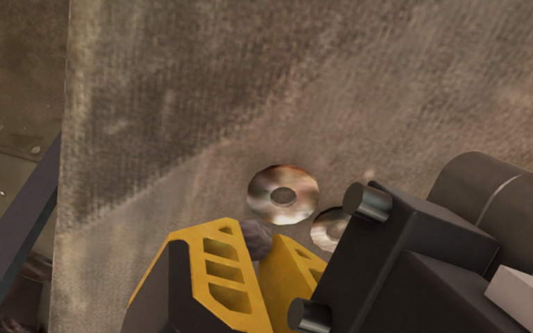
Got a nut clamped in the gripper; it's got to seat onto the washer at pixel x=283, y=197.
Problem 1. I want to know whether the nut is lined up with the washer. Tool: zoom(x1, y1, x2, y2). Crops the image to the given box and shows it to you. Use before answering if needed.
zoom(160, 90, 380, 310)
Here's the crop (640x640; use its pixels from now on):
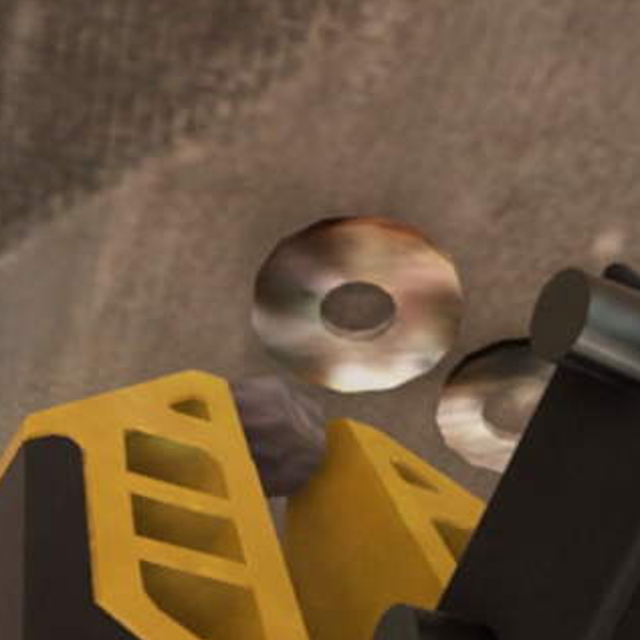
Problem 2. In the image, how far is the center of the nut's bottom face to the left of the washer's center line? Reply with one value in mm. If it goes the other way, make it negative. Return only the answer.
13.7
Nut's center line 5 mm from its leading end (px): (255, 450)
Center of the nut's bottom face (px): (254, 418)
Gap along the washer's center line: 21.0 mm
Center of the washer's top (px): (357, 312)
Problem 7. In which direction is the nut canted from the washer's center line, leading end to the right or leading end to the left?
Left
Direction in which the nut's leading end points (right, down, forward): [-0.05, -0.68, 0.74]
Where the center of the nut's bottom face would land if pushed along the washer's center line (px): (258, 310)
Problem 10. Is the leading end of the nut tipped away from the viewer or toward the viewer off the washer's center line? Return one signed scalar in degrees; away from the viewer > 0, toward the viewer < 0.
-6
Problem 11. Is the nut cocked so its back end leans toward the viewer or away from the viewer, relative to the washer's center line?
Away
